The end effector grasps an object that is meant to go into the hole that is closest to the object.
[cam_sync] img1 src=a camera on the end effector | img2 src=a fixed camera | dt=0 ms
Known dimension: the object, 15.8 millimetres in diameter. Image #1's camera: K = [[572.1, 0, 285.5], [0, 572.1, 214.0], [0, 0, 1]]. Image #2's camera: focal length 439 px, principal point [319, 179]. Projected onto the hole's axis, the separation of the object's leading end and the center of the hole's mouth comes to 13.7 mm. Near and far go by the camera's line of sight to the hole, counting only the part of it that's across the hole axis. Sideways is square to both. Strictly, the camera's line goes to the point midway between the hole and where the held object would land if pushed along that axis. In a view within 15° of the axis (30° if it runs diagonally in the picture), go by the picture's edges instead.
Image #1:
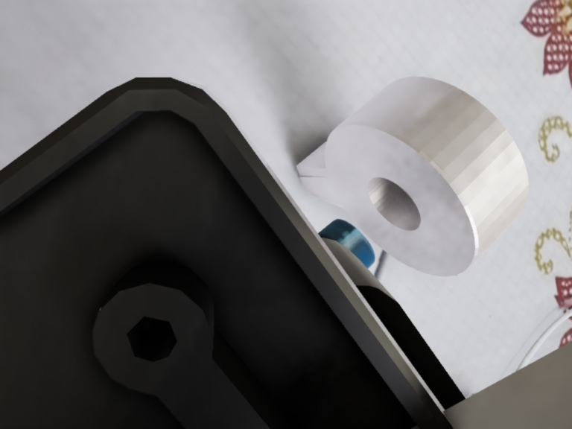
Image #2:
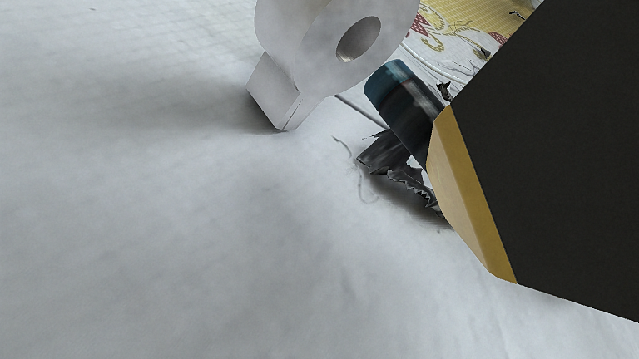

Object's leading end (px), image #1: [353, 241]
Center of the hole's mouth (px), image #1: [393, 204]
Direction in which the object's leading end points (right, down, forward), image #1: [0.72, -0.61, 0.33]
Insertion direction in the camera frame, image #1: [0.71, -0.61, 0.36]
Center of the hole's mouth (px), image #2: [358, 40]
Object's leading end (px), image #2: [383, 77]
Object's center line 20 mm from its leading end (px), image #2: [424, 125]
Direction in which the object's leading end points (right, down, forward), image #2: [-0.55, -0.78, 0.31]
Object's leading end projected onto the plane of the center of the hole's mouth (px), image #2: [356, 48]
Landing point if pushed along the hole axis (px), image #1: [388, 208]
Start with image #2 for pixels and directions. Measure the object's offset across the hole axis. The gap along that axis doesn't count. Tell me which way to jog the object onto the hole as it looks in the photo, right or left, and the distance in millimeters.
Right, 2.1 millimeters
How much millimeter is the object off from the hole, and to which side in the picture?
2.1 mm to the left
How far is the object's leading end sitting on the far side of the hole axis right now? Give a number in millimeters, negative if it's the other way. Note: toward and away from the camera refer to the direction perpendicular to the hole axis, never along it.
2.6
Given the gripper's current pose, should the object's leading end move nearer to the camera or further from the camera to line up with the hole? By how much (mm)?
Nearer, 2.6 mm
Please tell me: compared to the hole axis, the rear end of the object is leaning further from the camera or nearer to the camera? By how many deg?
Further, 1 deg
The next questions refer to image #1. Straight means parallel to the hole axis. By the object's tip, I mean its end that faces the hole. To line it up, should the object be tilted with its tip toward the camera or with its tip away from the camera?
Tilt it 2° with its tip away from the camera.
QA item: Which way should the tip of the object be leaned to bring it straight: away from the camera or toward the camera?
The tip should be leaned 2° away from the camera.
